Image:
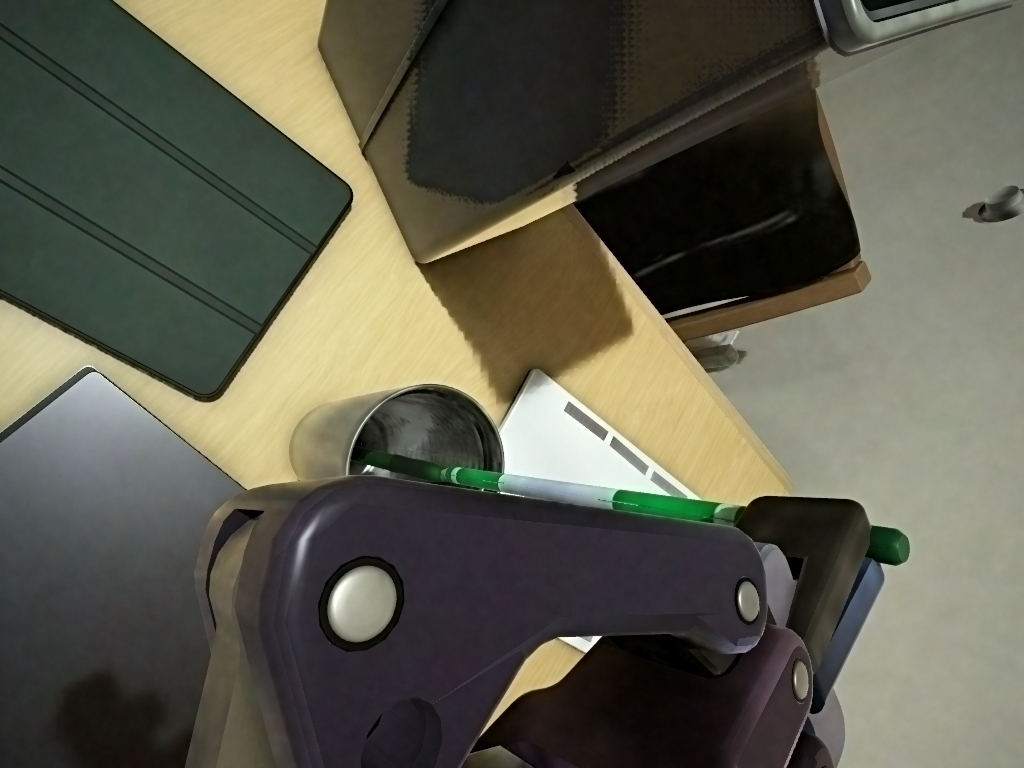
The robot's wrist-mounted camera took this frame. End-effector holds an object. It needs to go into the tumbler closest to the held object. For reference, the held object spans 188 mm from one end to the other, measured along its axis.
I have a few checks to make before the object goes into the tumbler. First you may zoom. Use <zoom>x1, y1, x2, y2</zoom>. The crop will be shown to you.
<zoom>220, 310, 550, 640</zoom>
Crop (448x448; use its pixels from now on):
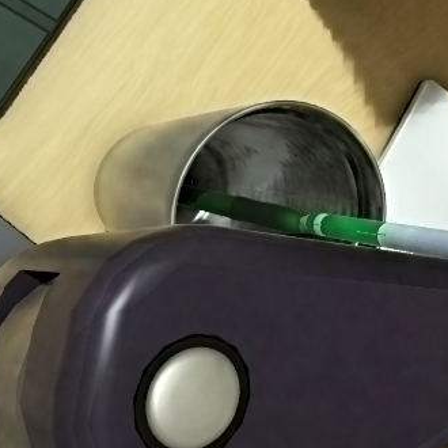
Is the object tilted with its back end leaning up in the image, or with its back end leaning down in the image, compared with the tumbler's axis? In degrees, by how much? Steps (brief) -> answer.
Leading end at [299, 220]
50 mm back along its center line: [376, 233]
If it were straight, that would be at [368, 237]
The difference has a component of 6.0 px up in the image
At about 3.54 px/mm, that's 6.0 / 3.54 = 1.7 mm
Its back end leans asin(1.7 / 50) = 2° that way, so its leading end points down in the image
=> up, 2°
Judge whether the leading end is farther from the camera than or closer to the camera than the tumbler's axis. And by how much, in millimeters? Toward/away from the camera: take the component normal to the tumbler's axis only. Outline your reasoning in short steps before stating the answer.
Leading end at [299, 220], tumbler at [287, 215]
Gap along the axis ≈ 2.2 mm
Pushed straight in, it lands at [297, 220]
Its miss has a component of 10.6 px farther from the camera
Scale that way ≈ 2.66 px/mm
Offset = 10.6 / 2.66 = 4.0 mm
=> farther, 4.0 mm
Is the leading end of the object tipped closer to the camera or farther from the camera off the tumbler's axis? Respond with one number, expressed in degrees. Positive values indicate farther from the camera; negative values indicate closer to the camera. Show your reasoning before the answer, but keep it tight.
If it were straight, the object would be seen about 24° from end-on
It's seen about 26° from end-on
Its back end leans 26 - 24 = 2° farther from the camera, so its leading end points closer to the camera
=> -2
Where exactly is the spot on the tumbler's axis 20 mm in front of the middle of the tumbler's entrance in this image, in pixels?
[310, 221]
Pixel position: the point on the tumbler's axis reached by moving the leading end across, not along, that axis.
[289, 216]
